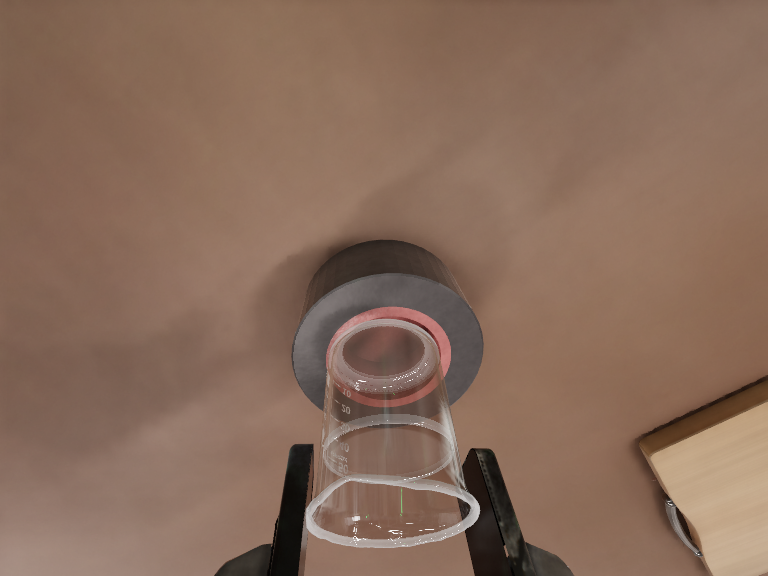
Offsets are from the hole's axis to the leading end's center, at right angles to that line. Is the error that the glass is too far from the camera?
No
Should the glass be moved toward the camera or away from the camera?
away from the camera
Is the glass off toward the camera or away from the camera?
toward the camera
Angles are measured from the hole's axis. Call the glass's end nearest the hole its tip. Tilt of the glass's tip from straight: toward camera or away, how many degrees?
Toward, 13°
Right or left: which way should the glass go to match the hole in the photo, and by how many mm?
Right, 1.7 mm
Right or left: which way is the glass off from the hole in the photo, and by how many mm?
Left, 1.7 mm
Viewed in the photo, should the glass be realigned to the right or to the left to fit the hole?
Right
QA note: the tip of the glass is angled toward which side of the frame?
Right
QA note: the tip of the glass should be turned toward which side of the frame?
Left
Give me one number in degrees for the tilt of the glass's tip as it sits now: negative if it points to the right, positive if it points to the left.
-3°
